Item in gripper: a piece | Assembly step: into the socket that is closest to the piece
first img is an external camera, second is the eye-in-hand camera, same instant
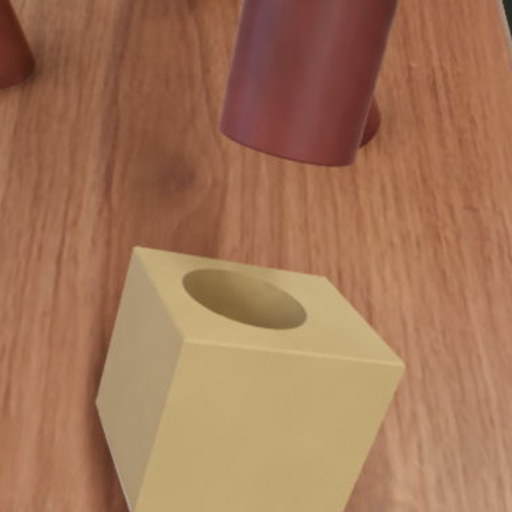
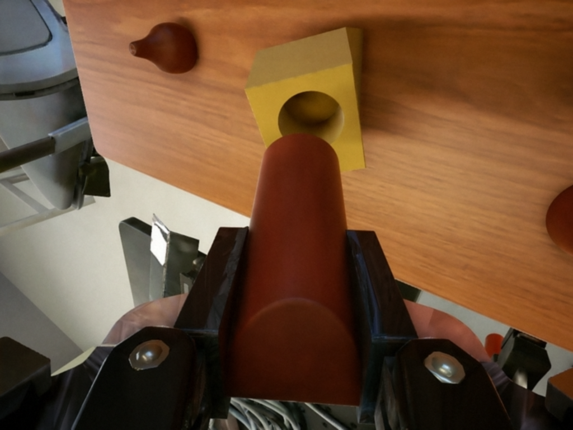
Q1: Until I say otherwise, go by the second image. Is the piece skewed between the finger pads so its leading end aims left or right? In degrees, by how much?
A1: right, 1 deg
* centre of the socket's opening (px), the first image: (245, 297)

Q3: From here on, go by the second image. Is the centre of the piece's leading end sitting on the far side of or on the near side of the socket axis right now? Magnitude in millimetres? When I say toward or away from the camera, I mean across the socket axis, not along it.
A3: near side, 2.1 mm
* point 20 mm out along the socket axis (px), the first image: (273, 210)
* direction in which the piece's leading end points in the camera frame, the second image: [0.05, -0.66, 0.75]
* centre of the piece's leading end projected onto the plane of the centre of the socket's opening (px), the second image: (302, 117)
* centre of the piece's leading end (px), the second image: (300, 168)
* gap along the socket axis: 34.0 mm
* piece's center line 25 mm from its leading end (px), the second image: (298, 215)
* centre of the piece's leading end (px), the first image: (286, 144)
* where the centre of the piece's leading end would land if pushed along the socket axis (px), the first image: (237, 302)
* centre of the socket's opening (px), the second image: (310, 122)

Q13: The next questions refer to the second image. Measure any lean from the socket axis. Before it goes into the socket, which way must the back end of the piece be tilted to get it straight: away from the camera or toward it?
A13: The back end must be tilted 4° away from the camera.

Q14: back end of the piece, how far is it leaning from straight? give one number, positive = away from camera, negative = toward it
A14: -4°

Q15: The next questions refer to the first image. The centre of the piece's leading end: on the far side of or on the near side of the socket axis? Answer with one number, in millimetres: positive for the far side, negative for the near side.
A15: -3.9

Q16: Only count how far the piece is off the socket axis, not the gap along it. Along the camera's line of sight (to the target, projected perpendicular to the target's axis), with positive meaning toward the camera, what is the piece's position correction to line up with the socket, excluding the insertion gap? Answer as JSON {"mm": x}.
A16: {"mm": -3.9}
